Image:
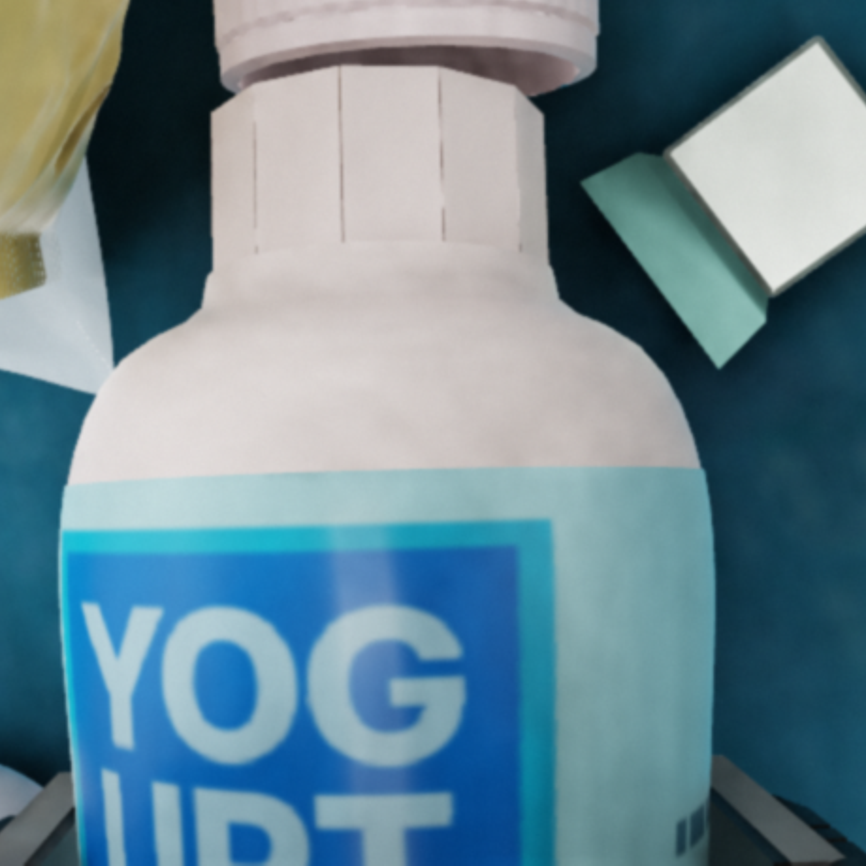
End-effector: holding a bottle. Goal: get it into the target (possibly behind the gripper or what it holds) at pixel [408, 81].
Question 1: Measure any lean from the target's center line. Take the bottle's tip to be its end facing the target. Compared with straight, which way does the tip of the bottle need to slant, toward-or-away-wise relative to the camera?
Toward the camera

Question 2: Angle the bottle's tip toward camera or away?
toward

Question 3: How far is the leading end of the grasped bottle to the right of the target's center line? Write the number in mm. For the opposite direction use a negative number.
-3.7

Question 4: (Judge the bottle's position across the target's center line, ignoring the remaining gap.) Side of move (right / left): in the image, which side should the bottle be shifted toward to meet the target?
Right

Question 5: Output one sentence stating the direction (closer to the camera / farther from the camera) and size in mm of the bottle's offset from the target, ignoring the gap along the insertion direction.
The bottle is 2.7 mm closer to the camera.

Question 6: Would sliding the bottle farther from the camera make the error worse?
No
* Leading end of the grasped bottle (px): [376, 128]
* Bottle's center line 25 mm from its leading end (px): [382, 355]
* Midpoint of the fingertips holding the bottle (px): [395, 852]
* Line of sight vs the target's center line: 80°
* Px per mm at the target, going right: 9.0
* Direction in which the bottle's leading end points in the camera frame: [-0.03, -1.00, 0.09]
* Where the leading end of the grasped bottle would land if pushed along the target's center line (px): [374, 78]
